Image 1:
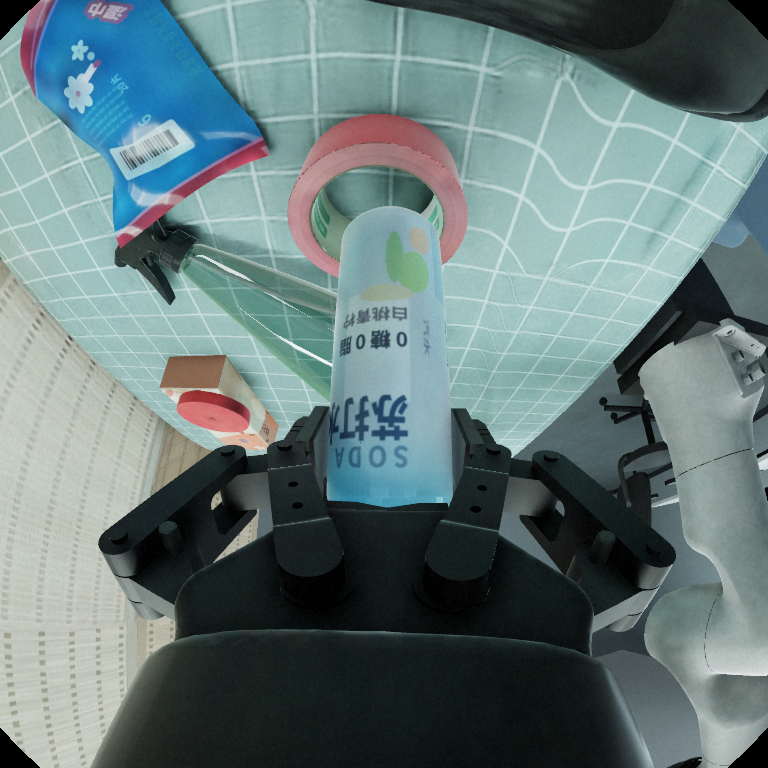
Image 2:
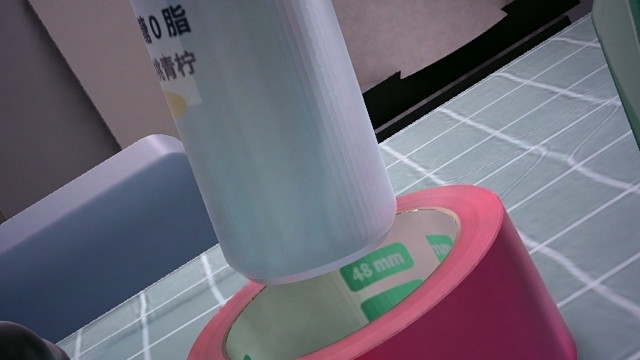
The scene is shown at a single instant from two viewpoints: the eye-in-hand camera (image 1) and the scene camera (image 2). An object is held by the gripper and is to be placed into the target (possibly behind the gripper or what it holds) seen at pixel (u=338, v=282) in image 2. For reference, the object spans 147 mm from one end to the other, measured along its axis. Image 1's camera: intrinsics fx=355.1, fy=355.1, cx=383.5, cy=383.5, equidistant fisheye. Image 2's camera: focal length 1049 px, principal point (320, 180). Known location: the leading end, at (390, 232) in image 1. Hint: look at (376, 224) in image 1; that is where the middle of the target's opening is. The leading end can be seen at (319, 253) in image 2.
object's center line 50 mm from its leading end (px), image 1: (390, 312)
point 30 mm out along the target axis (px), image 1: (374, 258)
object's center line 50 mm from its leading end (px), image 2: (262, 88)
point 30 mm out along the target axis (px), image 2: (285, 193)
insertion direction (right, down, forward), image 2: [0.49, 0.84, 0.25]
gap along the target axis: 7.7 mm
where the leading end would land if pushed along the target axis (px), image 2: (332, 275)
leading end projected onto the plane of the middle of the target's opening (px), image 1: (390, 224)

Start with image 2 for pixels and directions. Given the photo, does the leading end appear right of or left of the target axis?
left

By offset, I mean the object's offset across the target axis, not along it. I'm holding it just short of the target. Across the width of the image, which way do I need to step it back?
To the right.

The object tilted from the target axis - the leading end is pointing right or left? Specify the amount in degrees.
left, 11 degrees

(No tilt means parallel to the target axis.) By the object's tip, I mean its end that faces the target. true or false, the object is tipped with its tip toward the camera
true

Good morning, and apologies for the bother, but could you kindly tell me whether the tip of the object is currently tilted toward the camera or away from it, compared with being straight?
Toward

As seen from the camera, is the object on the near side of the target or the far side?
far
